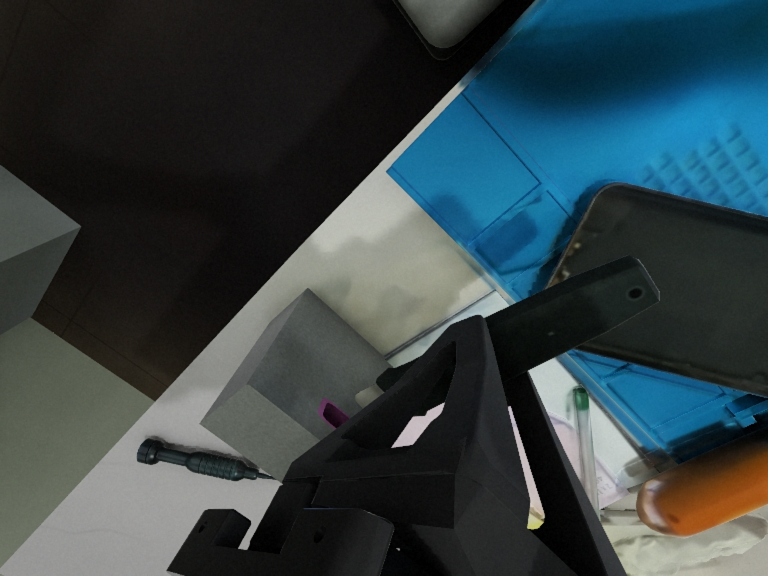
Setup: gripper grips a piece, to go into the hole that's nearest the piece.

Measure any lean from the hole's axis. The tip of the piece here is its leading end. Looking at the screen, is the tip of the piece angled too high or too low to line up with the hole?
Too high

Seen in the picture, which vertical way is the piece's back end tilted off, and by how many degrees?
Down, 5.8°

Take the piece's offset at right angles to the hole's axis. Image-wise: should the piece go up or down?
Down

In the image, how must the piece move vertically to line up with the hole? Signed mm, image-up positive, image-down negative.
-0.8 mm

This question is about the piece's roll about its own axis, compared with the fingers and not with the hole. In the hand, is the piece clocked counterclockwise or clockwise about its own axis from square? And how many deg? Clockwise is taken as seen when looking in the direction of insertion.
counterclockwise, 0.5°

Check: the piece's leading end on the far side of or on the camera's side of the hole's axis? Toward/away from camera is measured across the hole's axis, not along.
camera's side

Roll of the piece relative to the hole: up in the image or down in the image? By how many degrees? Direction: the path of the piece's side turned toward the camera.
down, 2.0°

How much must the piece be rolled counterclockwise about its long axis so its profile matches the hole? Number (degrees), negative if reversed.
-2.0
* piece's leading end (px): (366, 411)
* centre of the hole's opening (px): (346, 426)
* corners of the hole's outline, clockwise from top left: (327, 400), (369, 434), (365, 452), (321, 416)
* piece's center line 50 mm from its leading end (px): (460, 366)
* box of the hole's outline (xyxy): [321, 400, 369, 452]
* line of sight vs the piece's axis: 53.4°
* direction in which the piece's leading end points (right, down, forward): [-0.75, 0.48, 0.44]
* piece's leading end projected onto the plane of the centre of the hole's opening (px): (343, 426)
